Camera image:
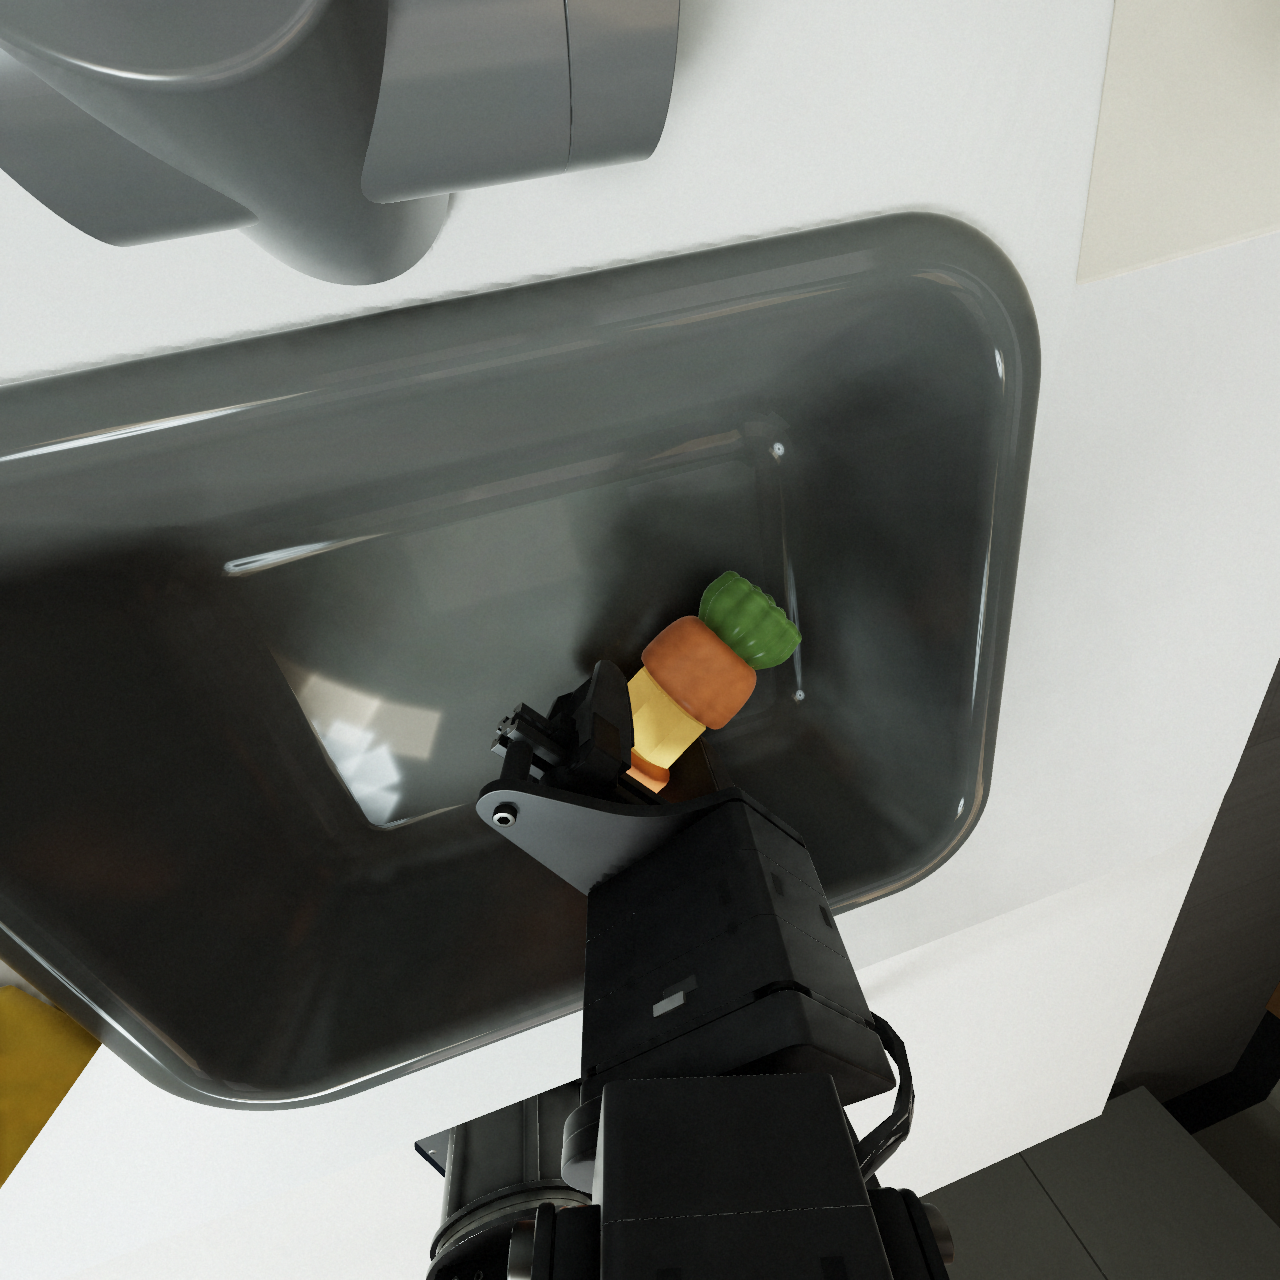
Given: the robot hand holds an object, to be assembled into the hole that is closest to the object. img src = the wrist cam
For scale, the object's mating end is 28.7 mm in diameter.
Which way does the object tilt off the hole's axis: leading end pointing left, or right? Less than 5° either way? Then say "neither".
neither
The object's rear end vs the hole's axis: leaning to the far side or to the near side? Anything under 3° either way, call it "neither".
neither
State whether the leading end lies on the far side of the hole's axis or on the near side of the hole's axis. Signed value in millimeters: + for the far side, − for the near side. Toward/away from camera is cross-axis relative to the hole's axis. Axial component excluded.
2
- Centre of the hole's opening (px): [677, 693]
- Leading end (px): [674, 695]
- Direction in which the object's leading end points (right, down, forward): [0.67, -0.74, -0.12]
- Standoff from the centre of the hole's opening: 2 mm
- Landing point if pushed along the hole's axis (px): [678, 691]
